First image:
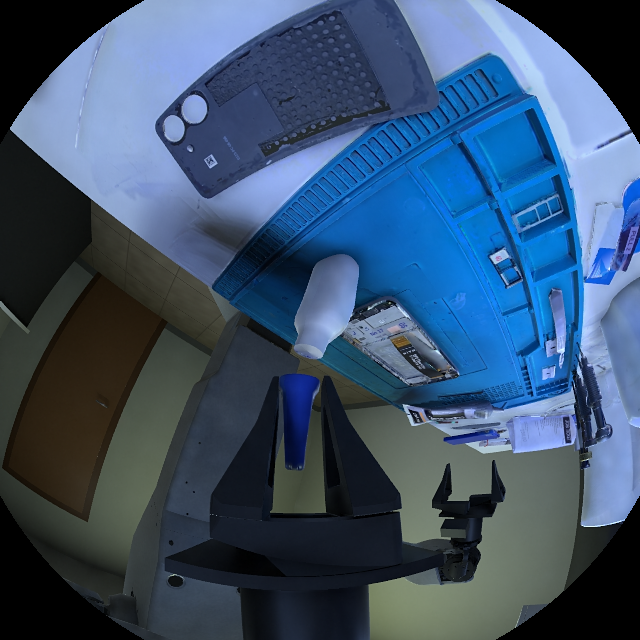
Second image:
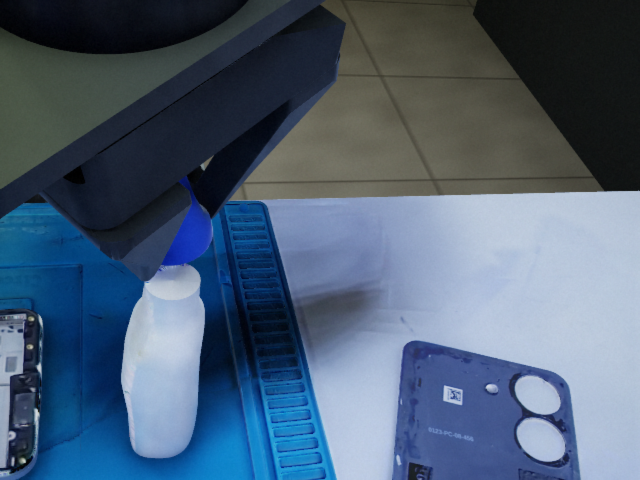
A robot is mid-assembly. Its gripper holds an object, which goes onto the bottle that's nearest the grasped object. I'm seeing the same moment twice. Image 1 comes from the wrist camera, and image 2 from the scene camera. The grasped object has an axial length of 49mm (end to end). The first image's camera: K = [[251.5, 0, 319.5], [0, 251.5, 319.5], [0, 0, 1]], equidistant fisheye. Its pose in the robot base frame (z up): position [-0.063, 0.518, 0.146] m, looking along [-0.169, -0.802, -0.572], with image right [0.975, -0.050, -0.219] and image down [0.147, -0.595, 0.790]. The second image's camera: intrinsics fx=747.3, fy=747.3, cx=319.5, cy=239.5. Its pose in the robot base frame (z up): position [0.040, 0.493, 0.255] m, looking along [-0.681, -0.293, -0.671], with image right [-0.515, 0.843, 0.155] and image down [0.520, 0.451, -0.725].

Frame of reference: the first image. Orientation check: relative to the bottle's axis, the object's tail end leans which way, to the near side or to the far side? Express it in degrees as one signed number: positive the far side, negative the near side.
2
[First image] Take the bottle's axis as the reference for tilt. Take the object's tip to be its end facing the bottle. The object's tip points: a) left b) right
a
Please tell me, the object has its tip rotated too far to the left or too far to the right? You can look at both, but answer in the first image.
Too far to the left.
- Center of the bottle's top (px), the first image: (308, 351)
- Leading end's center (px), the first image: (299, 380)
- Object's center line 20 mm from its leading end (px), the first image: (297, 415)
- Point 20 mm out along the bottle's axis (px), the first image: (299, 382)
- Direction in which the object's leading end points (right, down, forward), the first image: [0.04, -0.85, 0.53]
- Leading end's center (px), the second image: (176, 238)
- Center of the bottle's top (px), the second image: (173, 280)
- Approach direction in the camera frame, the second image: [-0.16, 0.73, 0.67]
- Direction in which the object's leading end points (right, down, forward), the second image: [0.00, 0.66, 0.75]
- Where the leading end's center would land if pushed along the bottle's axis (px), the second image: (174, 280)
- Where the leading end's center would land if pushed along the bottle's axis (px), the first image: (307, 351)
